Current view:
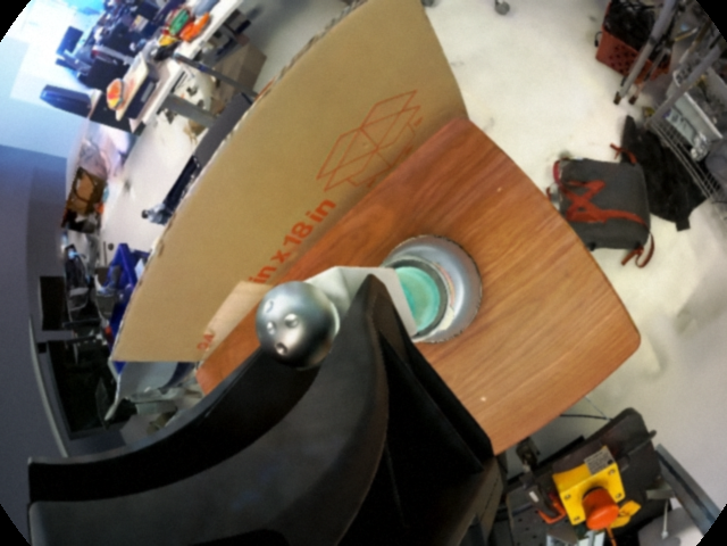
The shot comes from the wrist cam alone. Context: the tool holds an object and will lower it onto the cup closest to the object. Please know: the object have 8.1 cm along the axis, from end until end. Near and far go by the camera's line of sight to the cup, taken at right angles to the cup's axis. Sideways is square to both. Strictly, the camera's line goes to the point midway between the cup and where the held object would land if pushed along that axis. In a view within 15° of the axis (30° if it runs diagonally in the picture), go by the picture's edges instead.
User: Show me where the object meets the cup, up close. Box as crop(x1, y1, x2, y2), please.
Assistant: crop(170, 210, 430, 470)
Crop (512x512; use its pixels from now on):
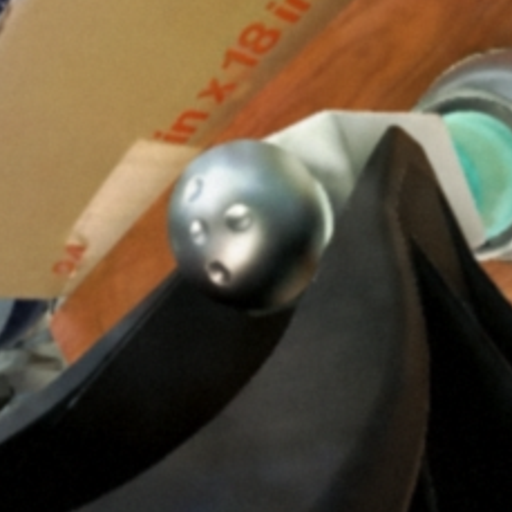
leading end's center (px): [404, 200]
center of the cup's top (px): [408, 198]
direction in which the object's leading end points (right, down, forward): [0.39, 0.06, 0.92]
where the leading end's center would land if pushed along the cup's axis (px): [408, 198]
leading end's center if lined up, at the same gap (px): [405, 199]
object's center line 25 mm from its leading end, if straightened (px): [367, 213]
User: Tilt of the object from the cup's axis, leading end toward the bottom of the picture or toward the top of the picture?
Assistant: down
